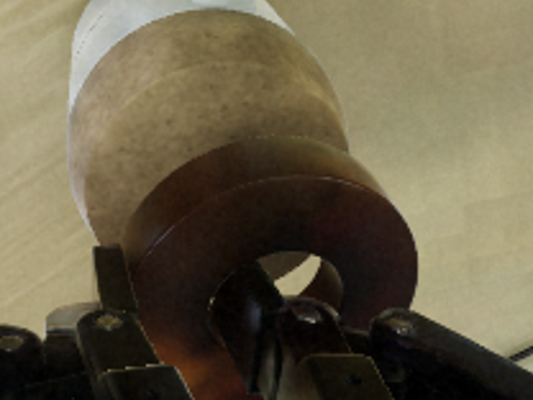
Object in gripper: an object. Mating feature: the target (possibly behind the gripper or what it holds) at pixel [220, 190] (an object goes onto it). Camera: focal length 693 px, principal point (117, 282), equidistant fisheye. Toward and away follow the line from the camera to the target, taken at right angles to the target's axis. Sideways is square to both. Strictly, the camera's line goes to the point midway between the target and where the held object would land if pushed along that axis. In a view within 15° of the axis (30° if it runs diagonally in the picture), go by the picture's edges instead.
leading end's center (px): (258, 262)
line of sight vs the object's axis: 41°
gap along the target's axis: 20 mm
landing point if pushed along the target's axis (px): (245, 222)
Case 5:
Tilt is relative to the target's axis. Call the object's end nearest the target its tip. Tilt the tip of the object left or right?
Right
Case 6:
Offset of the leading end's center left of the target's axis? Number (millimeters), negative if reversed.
-4
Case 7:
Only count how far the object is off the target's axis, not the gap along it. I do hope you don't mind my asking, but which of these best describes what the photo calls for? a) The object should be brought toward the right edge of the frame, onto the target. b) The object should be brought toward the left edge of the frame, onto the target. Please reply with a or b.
b
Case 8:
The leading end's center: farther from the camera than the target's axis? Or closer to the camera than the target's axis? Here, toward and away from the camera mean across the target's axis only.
farther
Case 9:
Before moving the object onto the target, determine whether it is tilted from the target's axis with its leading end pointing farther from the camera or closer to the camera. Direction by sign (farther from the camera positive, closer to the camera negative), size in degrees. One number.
-3
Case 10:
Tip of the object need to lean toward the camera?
No
